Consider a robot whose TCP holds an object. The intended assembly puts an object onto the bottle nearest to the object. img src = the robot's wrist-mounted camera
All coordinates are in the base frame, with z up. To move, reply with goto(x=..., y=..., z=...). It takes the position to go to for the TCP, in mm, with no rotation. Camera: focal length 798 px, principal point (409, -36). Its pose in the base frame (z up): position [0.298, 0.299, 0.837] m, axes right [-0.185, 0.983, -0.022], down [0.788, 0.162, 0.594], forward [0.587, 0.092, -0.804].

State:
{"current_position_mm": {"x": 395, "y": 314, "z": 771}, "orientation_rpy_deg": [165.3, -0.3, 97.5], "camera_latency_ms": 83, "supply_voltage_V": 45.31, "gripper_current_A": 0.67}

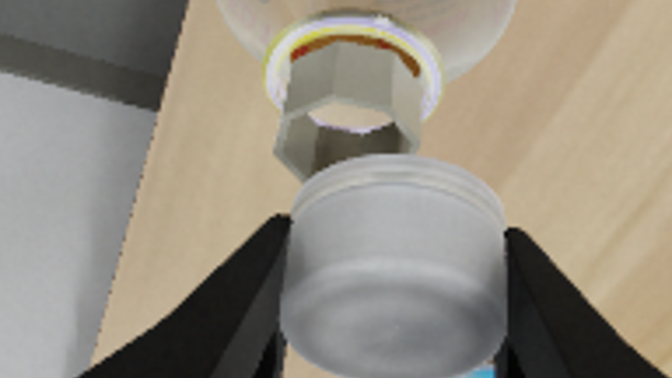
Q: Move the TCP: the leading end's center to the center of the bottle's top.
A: goto(x=401, y=306, z=754)
